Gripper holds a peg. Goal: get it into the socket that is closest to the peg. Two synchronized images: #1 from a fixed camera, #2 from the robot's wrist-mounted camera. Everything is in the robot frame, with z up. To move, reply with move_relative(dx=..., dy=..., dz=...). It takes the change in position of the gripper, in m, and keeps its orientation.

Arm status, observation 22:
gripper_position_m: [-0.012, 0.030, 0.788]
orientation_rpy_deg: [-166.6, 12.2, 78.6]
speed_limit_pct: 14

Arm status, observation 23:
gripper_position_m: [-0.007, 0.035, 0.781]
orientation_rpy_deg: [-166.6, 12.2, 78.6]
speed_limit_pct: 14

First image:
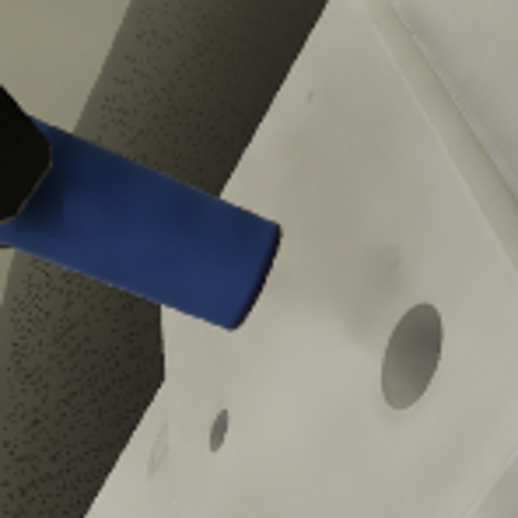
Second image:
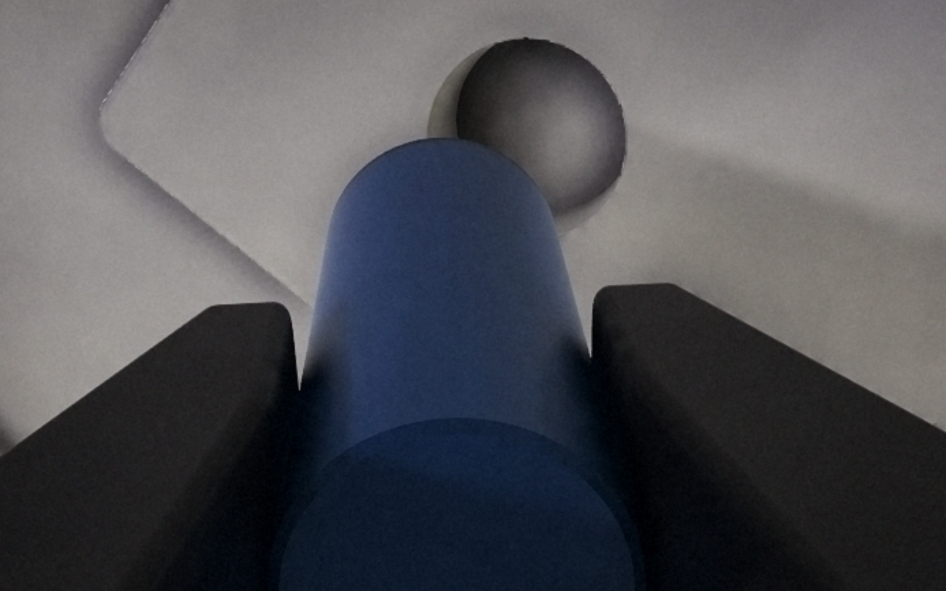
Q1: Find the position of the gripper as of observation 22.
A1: [-0.012, 0.030, 0.788]

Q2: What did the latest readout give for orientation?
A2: [-166.6, 12.2, 78.6]

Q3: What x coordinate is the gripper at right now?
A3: -0.007
